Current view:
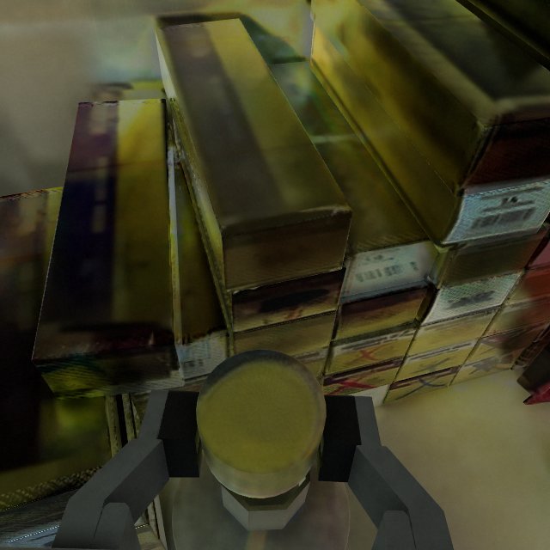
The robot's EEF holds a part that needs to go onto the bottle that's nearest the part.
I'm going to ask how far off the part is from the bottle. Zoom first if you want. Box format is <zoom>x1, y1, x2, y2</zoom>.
<zoom>120, 350, 320, 550</zoom>
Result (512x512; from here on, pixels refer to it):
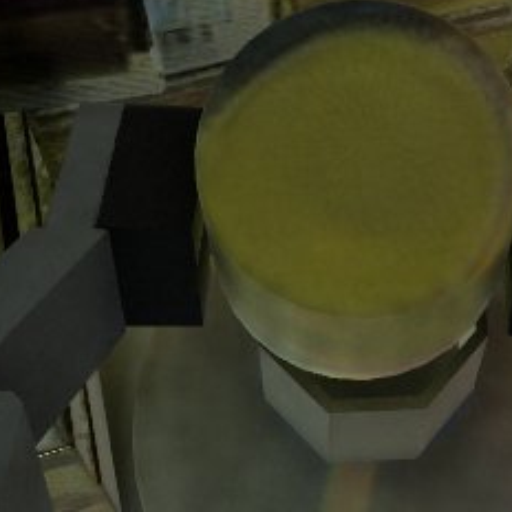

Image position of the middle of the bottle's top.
(371, 292)

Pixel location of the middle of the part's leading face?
(359, 226)

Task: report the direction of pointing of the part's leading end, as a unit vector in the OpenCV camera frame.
[-0.03, 0.61, 0.79]

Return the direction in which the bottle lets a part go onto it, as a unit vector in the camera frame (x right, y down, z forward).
[-0.04, 0.66, 0.75]

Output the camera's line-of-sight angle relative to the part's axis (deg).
19

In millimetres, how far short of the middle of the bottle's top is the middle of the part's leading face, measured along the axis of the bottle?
7.2 mm

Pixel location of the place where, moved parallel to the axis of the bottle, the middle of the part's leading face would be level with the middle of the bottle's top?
(358, 250)

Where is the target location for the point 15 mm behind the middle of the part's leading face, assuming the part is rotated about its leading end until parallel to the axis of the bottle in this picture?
(362, 169)

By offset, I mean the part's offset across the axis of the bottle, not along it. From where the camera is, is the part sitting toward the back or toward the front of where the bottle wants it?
back

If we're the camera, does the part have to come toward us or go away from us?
toward us

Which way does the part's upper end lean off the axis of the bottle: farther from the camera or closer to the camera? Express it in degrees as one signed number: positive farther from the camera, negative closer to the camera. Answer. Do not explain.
-3

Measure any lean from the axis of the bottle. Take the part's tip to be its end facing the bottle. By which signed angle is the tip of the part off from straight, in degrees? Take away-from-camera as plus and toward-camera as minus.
+3°
